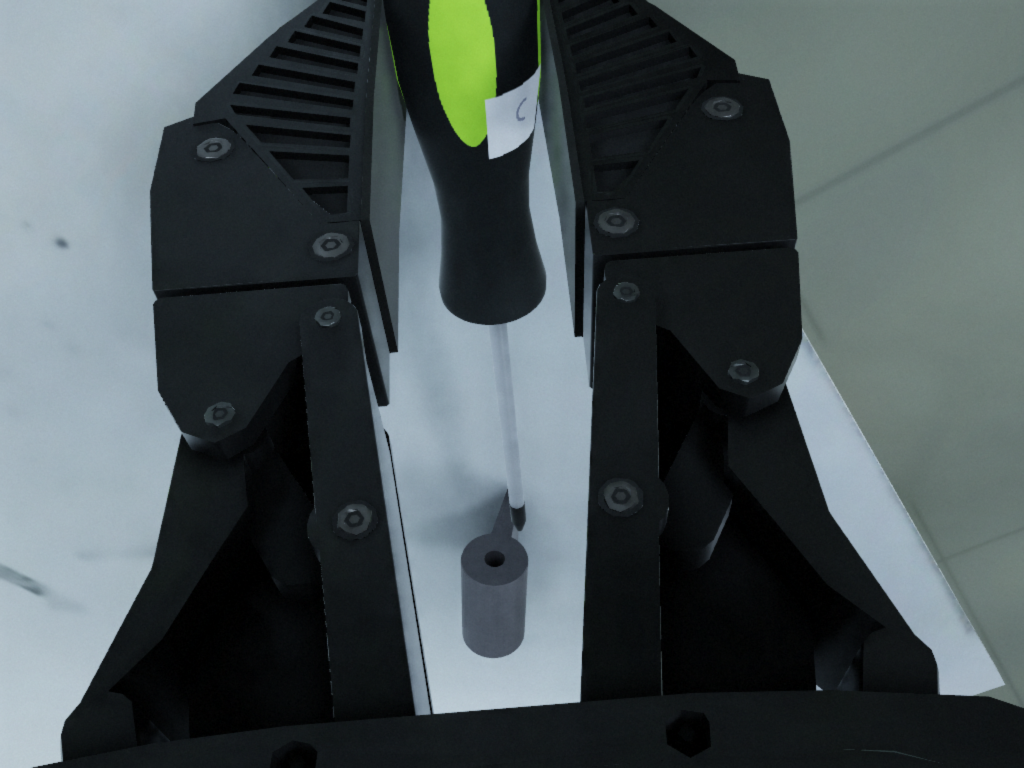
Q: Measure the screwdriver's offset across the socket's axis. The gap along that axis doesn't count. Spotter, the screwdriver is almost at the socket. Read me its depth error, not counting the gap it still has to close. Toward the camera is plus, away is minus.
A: +1.8 mm

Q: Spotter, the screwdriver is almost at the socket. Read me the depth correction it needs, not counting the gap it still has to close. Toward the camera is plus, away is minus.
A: -1.8 mm

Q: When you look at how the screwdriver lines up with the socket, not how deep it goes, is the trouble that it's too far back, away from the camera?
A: No

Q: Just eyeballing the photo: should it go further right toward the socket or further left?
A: It should go further left.

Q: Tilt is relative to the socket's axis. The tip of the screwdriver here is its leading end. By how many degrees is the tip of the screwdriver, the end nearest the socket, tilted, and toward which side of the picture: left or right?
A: 5° to the right

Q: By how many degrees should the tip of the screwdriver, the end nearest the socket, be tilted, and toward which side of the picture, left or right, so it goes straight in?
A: 5° to the left

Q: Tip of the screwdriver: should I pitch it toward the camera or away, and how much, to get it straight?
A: Toward, 9°

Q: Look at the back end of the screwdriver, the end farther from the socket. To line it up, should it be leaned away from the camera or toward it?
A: Away
